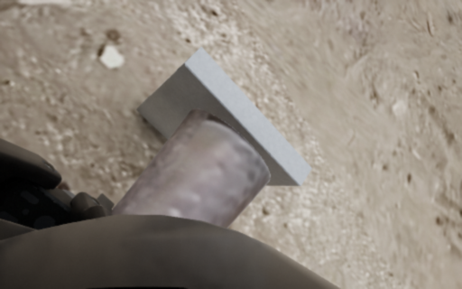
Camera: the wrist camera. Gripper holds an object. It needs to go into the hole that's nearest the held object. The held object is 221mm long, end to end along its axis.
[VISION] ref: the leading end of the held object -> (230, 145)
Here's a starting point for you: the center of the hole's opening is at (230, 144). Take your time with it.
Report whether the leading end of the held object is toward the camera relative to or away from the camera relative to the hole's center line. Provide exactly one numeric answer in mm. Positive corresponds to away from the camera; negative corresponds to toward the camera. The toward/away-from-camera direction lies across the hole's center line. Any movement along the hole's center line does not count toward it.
-33.7
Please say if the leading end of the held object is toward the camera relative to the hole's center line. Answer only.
yes
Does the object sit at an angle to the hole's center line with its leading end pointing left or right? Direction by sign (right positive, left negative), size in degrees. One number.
+1
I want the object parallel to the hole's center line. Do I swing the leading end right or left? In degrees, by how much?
left, 1°
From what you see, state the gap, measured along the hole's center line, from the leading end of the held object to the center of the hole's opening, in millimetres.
15.4 mm
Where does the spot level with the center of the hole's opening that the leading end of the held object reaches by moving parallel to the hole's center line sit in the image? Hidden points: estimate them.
(245, 125)
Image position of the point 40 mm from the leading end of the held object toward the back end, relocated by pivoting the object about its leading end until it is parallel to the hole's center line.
(183, 204)
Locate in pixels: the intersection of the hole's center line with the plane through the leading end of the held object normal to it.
(216, 161)
